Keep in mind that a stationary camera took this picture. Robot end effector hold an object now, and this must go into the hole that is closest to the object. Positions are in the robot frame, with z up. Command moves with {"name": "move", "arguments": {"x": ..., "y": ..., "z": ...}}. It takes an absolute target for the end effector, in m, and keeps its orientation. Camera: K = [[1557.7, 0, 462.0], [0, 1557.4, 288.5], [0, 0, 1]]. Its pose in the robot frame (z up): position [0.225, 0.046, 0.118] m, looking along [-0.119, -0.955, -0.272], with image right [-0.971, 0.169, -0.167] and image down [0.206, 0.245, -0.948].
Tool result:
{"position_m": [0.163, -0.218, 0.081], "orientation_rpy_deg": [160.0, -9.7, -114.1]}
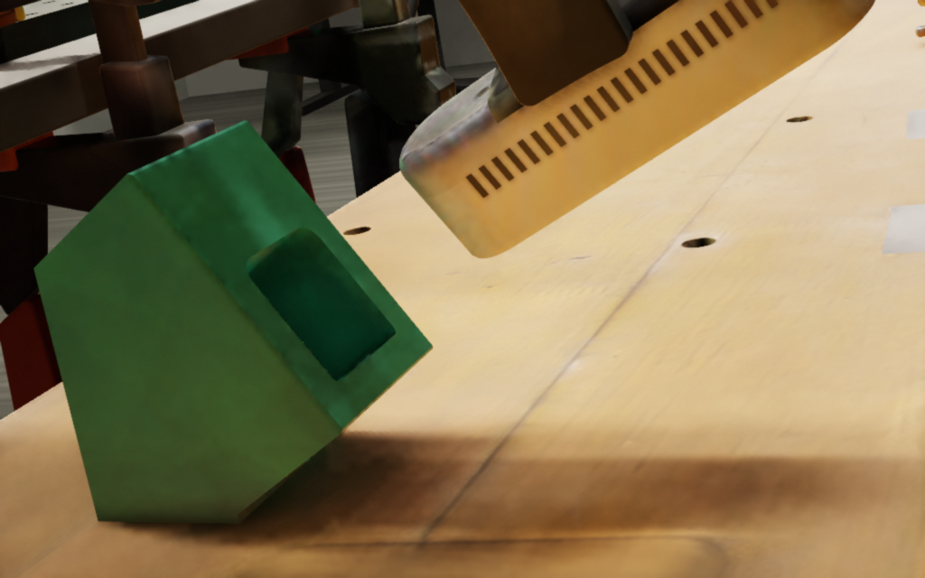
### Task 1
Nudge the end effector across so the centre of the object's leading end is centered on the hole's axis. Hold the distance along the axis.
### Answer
{"name": "move", "arguments": {"x": 0.163, "y": -0.217, "z": 0.081}}
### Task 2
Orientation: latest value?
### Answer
[160.0, -9.7, -114.1]
